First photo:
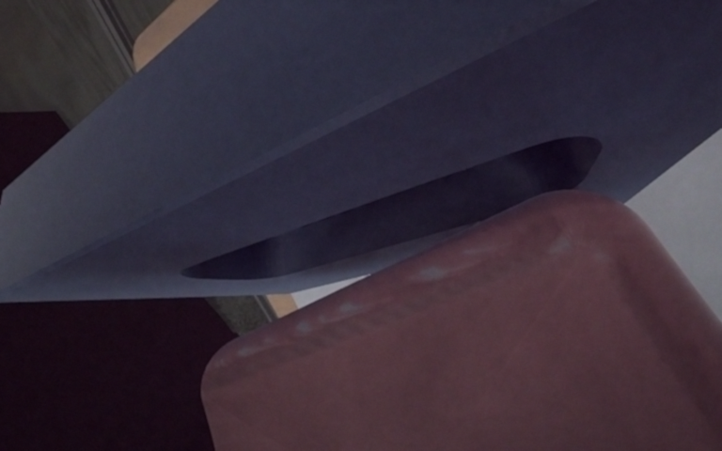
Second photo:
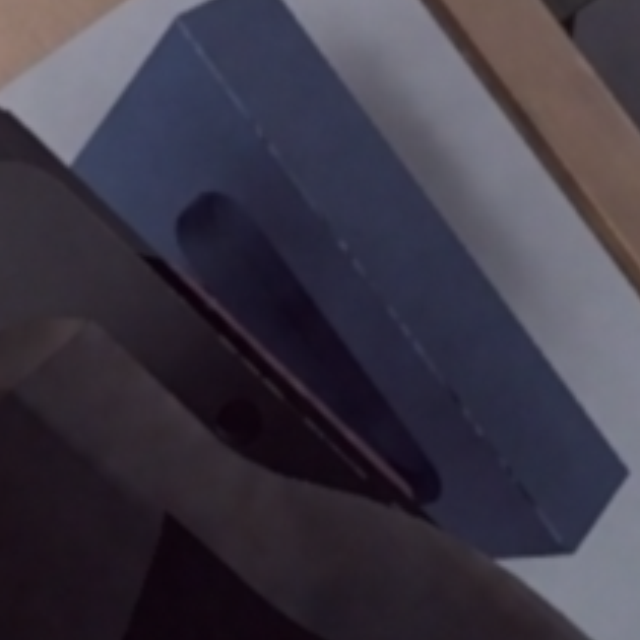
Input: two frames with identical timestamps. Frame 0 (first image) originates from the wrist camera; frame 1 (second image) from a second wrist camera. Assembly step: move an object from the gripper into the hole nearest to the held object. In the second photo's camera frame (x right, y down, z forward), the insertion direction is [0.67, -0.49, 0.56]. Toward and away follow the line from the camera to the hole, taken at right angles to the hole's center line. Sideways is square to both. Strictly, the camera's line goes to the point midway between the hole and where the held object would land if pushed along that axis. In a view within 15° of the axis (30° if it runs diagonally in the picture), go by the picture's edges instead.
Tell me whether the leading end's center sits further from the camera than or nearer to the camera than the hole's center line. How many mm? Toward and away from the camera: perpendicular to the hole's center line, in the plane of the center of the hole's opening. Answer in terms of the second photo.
0.0 mm

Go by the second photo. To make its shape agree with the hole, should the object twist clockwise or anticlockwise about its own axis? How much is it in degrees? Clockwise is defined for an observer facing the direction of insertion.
2° clockwise

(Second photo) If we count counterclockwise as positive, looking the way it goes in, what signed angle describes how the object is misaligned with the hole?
2°

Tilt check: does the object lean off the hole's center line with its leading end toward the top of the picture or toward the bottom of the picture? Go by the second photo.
up

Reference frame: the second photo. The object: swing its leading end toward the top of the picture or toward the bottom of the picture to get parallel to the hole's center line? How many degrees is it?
10° down

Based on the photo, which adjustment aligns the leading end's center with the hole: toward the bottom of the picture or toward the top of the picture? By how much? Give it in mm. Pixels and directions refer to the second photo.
0.3 mm up

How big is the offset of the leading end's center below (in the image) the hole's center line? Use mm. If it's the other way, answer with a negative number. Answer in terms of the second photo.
0.3

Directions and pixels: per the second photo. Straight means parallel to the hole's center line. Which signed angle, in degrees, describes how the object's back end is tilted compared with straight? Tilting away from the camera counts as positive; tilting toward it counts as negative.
+7°

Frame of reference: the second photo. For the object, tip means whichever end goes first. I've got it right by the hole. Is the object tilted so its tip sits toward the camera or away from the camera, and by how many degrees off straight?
Tip toward the camera, 7°

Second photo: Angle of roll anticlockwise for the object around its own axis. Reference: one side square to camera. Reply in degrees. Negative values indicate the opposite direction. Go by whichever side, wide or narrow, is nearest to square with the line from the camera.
-12
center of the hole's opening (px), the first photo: x=354, y=238
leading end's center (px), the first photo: x=363, y=281
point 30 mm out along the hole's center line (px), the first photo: x=383, y=410
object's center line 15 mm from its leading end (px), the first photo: x=395, y=362
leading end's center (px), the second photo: x=276, y=379
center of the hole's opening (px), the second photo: x=302, y=354
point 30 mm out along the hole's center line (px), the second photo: x=201, y=443
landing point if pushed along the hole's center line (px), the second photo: x=303, y=355
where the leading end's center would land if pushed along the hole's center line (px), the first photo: x=355, y=238
